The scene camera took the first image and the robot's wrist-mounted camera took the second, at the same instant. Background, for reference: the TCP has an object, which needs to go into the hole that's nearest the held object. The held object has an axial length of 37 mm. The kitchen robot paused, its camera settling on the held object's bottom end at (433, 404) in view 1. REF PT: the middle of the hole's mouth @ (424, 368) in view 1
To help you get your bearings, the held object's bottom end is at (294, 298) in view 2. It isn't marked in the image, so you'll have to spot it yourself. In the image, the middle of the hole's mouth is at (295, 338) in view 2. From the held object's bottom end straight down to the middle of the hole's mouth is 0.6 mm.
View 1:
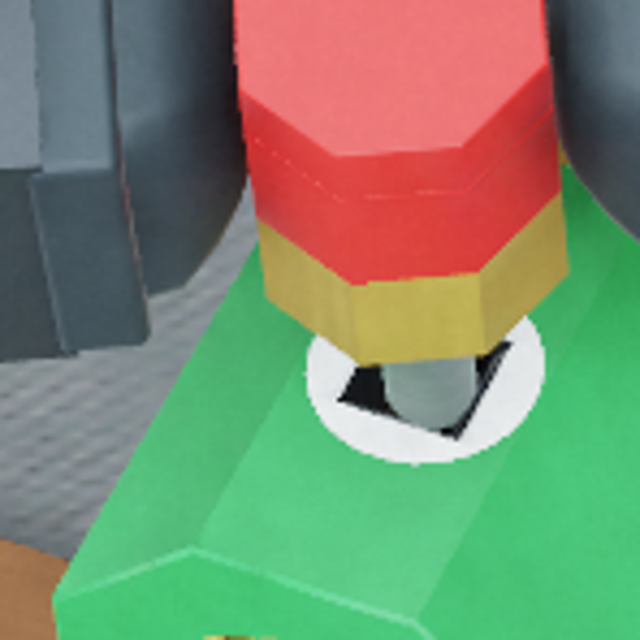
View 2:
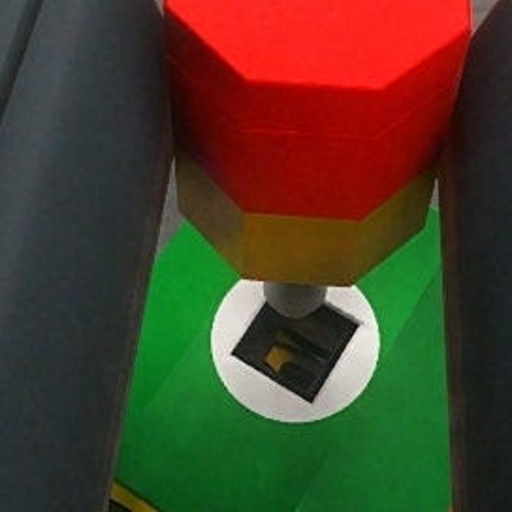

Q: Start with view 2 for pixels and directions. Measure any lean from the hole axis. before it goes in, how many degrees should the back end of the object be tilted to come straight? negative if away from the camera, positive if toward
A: +5°
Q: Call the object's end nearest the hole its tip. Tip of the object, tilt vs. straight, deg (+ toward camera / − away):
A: 5°
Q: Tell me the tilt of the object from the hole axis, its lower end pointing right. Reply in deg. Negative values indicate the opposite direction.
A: -1
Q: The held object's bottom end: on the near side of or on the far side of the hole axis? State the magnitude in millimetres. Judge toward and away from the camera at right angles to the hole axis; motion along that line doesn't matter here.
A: 3.0 mm to the far side
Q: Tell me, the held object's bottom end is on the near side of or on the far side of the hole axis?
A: far side
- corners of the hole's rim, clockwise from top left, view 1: (395, 305), (505, 342), (453, 432), (343, 395)
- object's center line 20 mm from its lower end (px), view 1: (410, 203)
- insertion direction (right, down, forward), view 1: [0.06, 0.63, 0.78]
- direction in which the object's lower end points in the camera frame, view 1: [0.07, 0.55, 0.83]
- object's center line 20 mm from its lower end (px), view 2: (305, 152)
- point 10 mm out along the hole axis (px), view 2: (299, 285)
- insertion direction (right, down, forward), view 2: [-0.02, 0.57, 0.82]
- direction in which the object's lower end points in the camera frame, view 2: [-0.04, 0.64, 0.77]
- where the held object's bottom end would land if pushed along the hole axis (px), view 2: (294, 301)
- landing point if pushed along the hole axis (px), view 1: (433, 411)
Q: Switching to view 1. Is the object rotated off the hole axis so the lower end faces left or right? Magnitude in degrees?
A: 1 degree right
